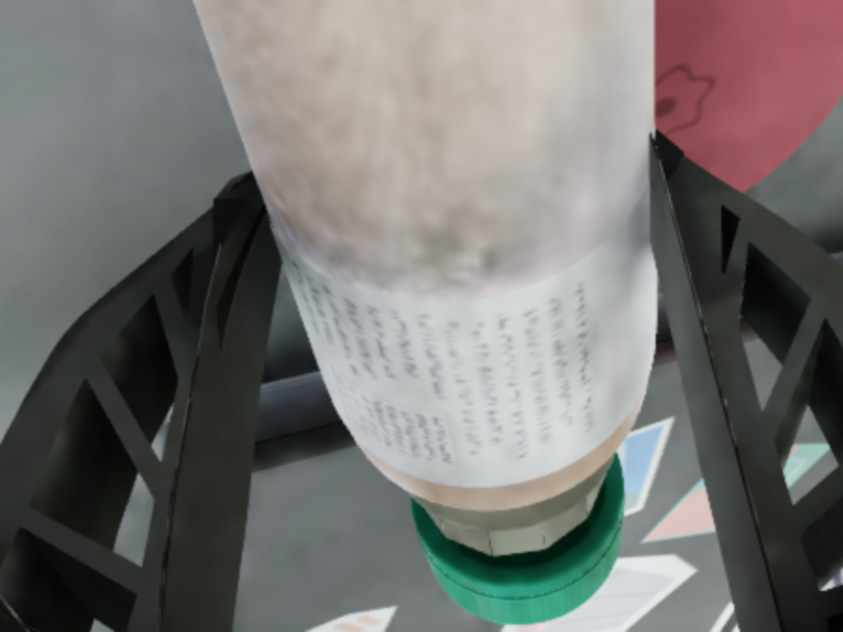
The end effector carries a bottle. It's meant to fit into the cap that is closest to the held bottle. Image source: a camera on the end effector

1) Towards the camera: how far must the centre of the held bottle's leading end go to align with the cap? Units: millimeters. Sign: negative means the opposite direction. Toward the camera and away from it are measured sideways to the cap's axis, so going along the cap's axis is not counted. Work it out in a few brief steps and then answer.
Leading end at (510, 463), cap at (516, 483)
Gap along the axis ≈ 11.4 mm
Pushed straight in, it lands at (515, 497)
Its miss has a component of 13.5 px towards the camera
Scale that way ≈ 4.75 px/mm
Offset = 13.5 / 4.75 = 2.8 mm
Answer: -2.8

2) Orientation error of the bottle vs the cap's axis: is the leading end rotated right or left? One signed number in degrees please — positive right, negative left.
0

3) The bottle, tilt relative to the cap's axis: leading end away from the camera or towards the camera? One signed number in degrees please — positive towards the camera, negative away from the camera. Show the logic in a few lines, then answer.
Leading end at (510, 463)
50 mm back along its center line: (481, 296)
If it were straight, that would be at (481, 283)
The difference has a component of 12.2 px towards the camera
At about 4.99 px/mm, that's 12.2 / 4.99 = 2.4 mm
Its rear end leans asin(2.4 / 50) = 3° that way, so its leading end points away from the camera
Answer: -3

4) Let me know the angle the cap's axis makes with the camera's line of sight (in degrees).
32 deg

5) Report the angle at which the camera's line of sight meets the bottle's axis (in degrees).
30 deg

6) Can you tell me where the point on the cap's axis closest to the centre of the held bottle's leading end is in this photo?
(511, 449)

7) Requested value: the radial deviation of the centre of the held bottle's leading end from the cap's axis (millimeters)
2.9 mm
